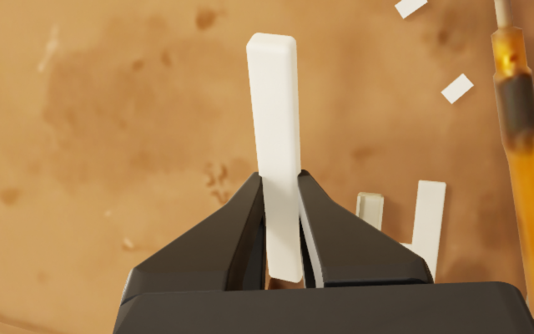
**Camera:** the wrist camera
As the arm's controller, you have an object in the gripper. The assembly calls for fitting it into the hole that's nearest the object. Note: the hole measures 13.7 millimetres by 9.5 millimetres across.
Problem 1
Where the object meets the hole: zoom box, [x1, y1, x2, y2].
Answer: [190, 144, 380, 334]
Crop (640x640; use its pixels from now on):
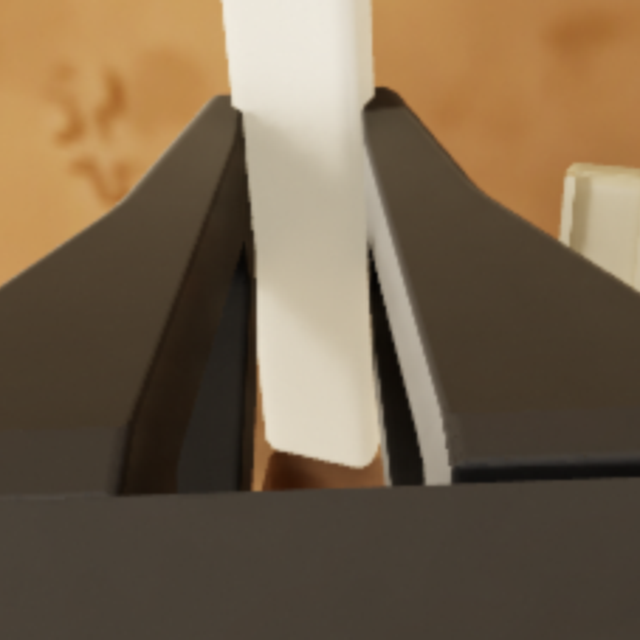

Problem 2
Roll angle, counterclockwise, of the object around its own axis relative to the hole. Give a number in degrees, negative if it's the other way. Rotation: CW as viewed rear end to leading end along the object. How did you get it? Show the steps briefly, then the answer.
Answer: Across its leading end, its midline runs from [273, 426] to [380, 449]
Matched to the hole, that would run from [271, 431] to [381, 444]
So it's rolled about 7° clockwise
Final answer: -7

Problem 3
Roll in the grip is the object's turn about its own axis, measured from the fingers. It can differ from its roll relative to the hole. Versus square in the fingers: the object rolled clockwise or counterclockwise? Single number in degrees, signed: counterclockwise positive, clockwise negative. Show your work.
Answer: Across its leading end, its midline runs from [273, 426] to [380, 449]
Square in the fingers, that would run from [270, 440] to [382, 435]
So it's rolled about 18° clockwise
Final answer: -18

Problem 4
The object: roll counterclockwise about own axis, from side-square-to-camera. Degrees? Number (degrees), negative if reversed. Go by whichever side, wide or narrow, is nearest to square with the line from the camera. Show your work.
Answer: Across its leading end, its midline runs from [273, 426] to [380, 449]
Square to the camera, that would run from [271, 441] to [382, 434]
So it's rolled about 20° clockwise
Final answer: -20
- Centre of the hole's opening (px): [325, 487]
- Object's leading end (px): [326, 438]
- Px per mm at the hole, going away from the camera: 7.6

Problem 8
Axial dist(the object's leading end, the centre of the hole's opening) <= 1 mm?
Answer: No
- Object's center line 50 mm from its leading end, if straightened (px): [315, 82]
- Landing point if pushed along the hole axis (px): [328, 513]
